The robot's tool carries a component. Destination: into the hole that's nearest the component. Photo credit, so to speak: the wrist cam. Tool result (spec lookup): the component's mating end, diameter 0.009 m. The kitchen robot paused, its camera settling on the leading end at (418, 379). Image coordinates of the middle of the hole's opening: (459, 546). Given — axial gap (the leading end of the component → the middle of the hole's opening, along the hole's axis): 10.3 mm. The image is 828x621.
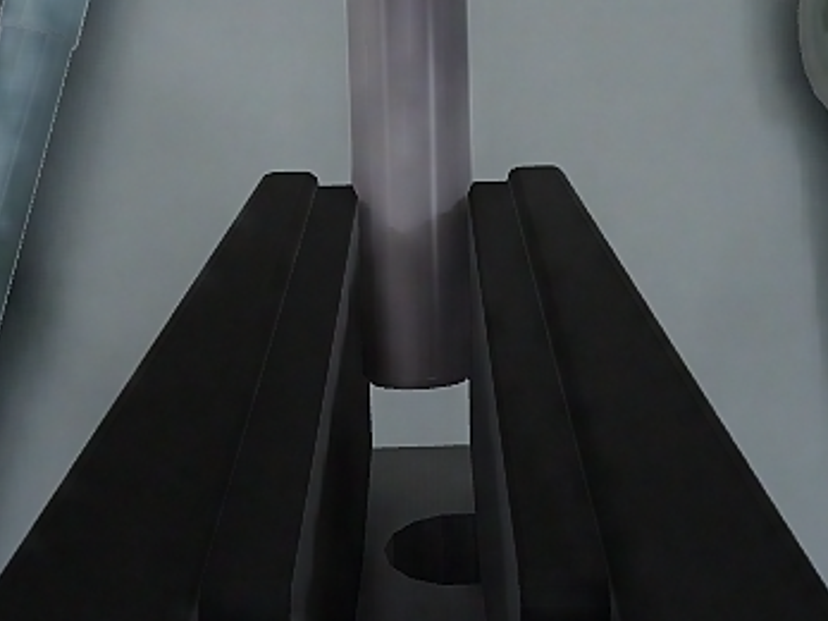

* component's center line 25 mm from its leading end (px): (408, 35)
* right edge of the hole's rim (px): (534, 543)
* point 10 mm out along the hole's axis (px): (455, 403)
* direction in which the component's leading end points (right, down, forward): [0.03, 1.00, -0.04]
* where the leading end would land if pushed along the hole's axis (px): (422, 517)
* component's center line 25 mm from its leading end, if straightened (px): (409, 31)
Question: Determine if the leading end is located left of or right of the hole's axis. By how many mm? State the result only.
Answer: left, 2.5 mm
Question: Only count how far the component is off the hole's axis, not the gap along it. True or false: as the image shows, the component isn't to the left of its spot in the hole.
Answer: False
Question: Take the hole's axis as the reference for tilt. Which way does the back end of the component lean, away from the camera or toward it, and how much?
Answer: Away from the camera, 6 degrees.
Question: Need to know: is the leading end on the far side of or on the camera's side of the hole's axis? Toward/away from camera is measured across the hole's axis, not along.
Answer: far side
